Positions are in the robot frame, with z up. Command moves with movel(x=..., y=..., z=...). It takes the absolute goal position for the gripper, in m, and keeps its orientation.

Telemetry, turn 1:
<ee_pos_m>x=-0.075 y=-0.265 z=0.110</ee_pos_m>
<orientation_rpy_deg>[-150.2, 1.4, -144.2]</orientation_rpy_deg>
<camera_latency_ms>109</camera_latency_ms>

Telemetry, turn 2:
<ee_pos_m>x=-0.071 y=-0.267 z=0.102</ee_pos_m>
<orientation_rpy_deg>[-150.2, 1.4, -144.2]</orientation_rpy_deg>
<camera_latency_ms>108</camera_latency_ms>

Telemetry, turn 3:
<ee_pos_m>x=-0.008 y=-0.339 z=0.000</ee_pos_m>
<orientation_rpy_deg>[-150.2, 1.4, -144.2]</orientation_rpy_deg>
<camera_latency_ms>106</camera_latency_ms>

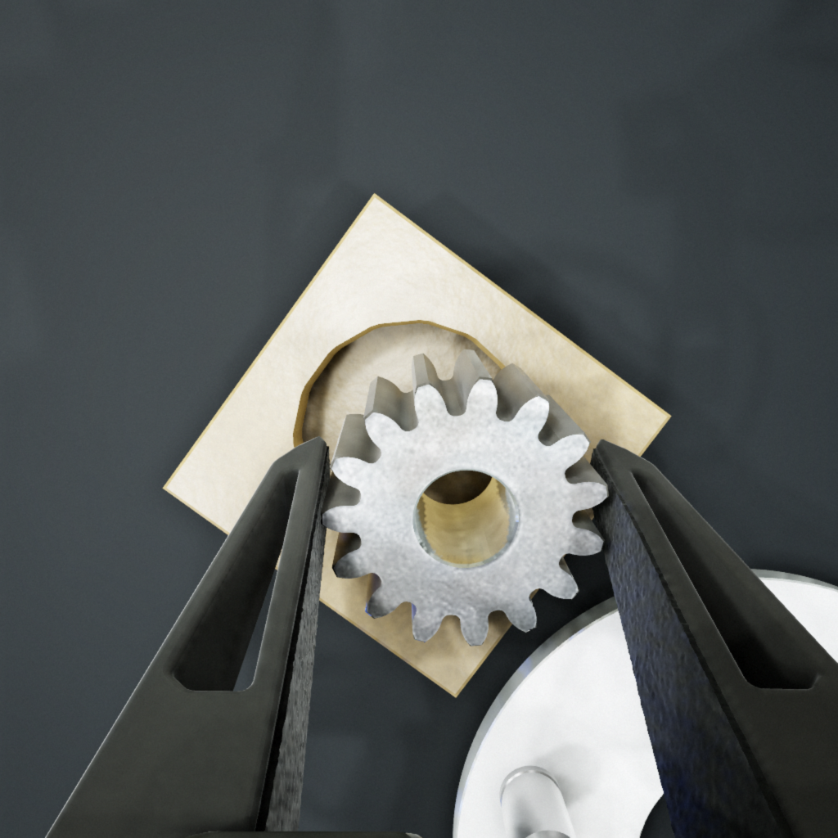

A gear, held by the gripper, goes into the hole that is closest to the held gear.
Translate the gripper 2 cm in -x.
movel(x=-0.028, y=-0.339, z=0.000)

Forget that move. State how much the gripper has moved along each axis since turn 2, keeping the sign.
x=0.063 y=-0.072 z=-0.102
